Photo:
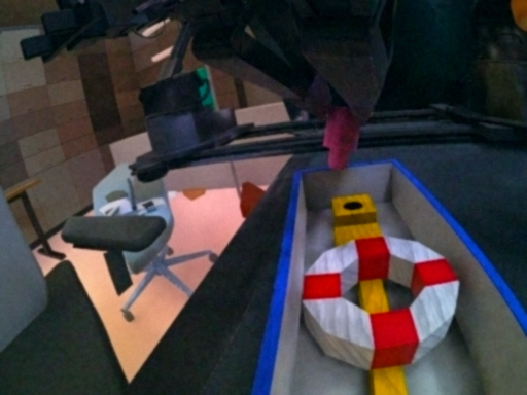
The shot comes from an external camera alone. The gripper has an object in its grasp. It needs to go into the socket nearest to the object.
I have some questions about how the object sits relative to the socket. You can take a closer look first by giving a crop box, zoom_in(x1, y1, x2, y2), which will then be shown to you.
zoom_in(240, 60, 400, 220)
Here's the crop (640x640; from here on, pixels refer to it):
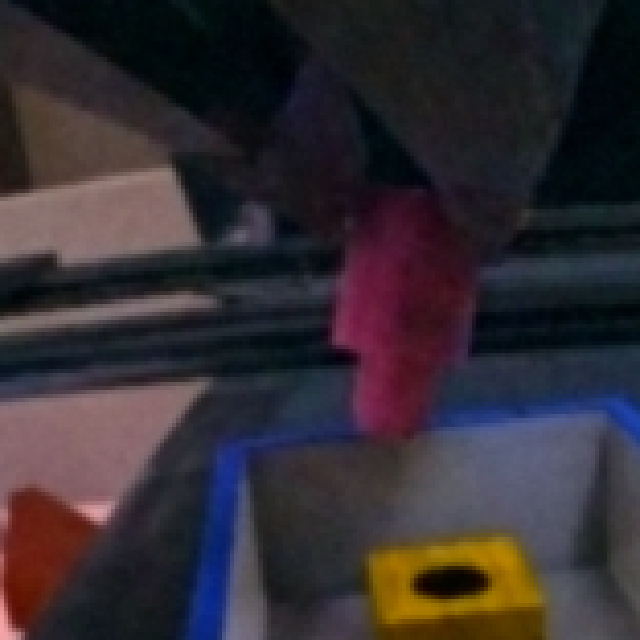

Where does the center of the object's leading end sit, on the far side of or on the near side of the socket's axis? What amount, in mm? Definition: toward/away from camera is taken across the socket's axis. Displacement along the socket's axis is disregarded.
6.8 mm to the far side

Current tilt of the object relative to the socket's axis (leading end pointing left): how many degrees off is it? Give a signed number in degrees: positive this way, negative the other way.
15

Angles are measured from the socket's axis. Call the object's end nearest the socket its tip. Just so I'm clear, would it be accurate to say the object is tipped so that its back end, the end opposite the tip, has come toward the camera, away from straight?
No
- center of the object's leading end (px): (386,433)
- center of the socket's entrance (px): (451,577)
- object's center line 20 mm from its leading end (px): (408,290)
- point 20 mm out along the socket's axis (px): (441,439)
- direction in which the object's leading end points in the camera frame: [-0.10, 0.94, 0.31]
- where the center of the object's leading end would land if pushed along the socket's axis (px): (397,560)
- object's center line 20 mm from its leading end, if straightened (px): (369,291)
